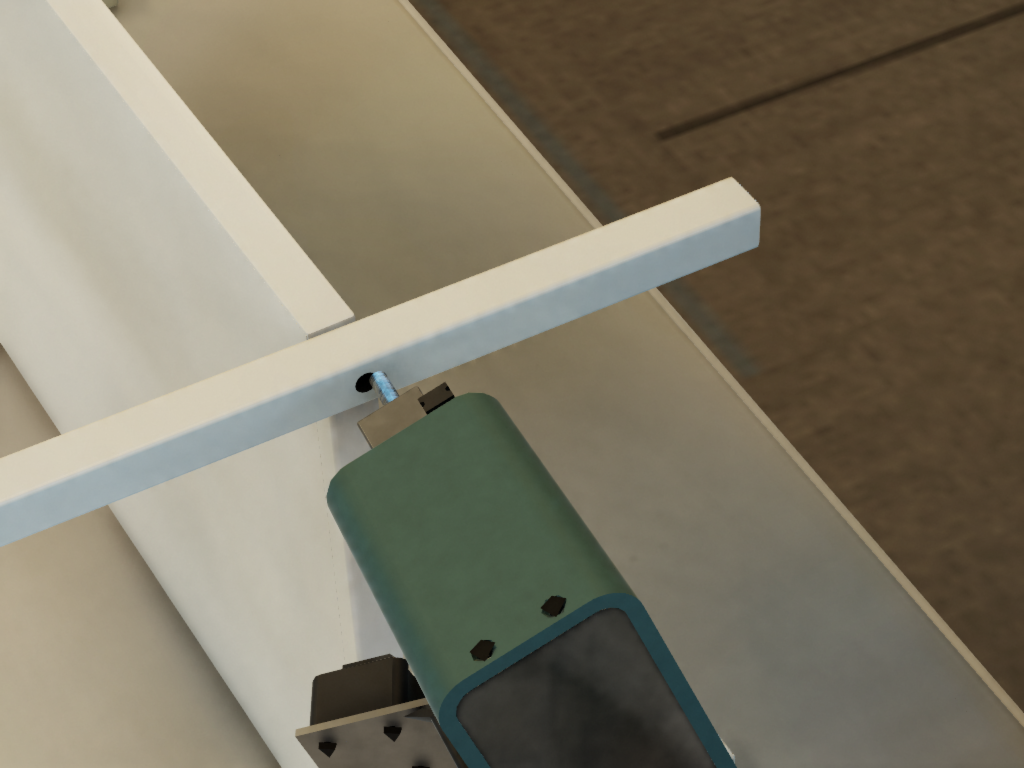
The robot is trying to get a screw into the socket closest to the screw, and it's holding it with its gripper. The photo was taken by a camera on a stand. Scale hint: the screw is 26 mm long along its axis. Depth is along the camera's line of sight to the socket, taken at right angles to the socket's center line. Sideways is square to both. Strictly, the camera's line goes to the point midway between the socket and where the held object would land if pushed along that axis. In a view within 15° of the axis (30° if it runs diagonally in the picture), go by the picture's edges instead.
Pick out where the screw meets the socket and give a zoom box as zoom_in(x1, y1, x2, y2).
zoom_in(340, 330, 440, 430)
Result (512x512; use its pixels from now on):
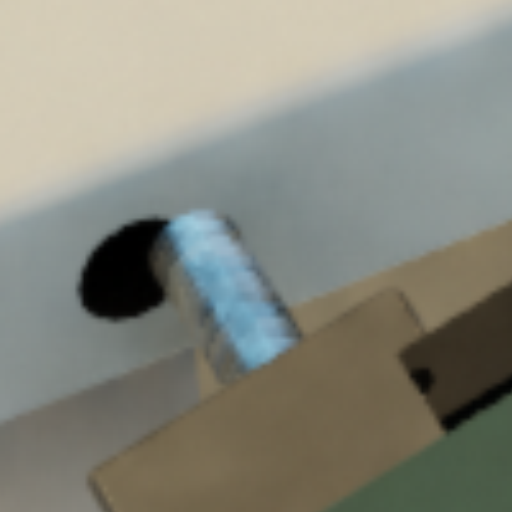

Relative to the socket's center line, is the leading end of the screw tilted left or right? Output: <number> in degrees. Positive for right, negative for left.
5

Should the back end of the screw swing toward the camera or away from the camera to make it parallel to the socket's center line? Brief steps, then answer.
If it were straight, the screw would be seen about 49° from end-on
It's seen about 41° from end-on
Its back end leans 49 - 41 = 8° toward the camera, so its leading end points away from the camera
=> Away
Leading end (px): (190, 243)
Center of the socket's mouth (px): (135, 268)
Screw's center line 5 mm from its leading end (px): (225, 299)
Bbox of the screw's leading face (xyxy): [145, 203, 235, 282]
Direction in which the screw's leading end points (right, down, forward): [-0.38, -0.56, 0.74]
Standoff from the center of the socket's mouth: 0.6 mm
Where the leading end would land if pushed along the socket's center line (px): (185, 236)
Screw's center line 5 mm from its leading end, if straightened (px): (237, 302)
